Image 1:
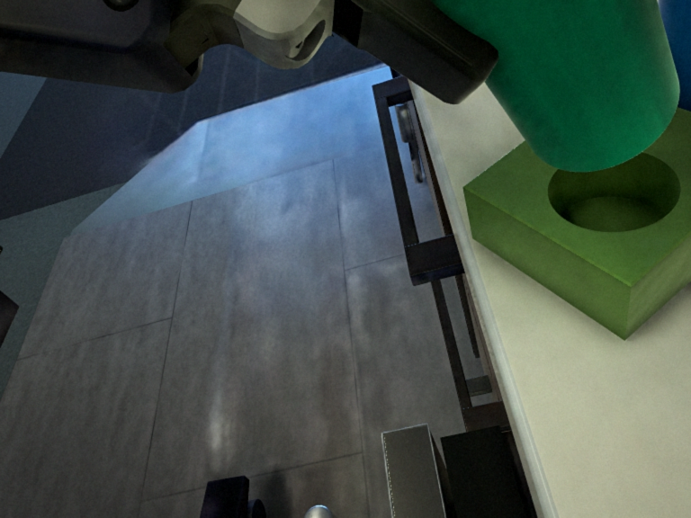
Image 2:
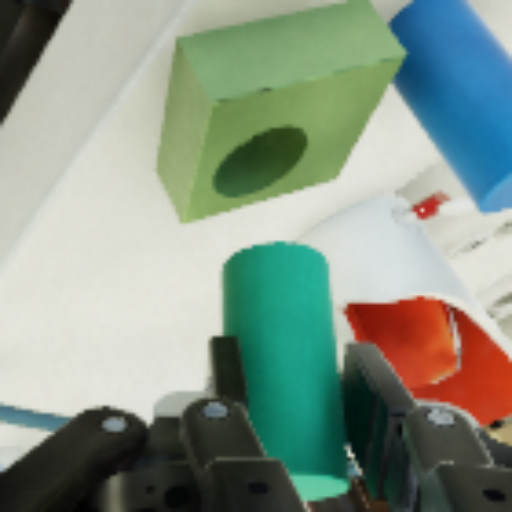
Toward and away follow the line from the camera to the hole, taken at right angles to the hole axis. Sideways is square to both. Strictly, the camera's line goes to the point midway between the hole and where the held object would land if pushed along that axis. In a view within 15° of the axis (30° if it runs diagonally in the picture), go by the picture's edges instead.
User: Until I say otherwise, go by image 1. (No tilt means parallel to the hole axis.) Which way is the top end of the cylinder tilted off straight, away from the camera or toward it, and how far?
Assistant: Toward the camera, 19.1 degrees
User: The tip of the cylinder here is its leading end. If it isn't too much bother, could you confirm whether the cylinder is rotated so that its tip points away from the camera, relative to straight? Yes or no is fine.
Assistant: Yes
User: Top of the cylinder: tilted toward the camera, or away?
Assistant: Toward
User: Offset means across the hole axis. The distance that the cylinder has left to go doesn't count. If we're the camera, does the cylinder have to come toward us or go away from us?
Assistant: away from us
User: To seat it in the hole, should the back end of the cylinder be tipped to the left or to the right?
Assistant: right
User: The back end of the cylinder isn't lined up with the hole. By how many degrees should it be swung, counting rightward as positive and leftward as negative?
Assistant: +14.8°
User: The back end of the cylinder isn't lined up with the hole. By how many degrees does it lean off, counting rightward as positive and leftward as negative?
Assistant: -14.8°
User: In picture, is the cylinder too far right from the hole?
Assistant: No
